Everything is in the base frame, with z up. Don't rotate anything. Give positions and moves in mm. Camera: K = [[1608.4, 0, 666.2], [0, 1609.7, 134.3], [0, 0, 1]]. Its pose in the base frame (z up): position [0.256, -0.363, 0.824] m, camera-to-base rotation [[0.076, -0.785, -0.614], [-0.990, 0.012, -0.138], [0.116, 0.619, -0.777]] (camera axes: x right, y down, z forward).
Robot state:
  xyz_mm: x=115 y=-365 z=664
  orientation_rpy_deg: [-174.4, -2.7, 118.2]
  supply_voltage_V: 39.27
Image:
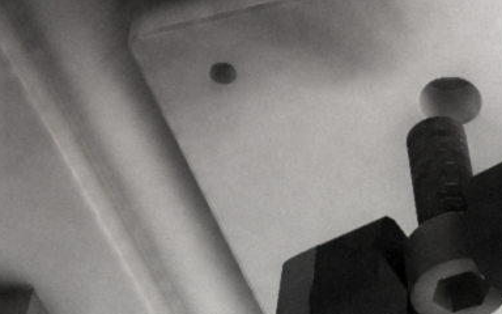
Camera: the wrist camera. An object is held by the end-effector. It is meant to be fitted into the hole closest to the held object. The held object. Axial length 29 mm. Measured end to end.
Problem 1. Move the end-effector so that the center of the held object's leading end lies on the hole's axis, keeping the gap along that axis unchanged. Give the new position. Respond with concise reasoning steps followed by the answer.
Now at x=115 y=-365 z=664
Move by x=-4 y=-2 z=0
x: 115 - 4 = 111
y: -365 - 2 = -367
z: 664 + 0 = 664
Answer: x=111 y=-367 z=664
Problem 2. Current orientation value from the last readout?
[-174.4, -2.7, 118.2]
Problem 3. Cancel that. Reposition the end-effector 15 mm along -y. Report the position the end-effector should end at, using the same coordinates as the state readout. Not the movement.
x=115 y=-380 z=664
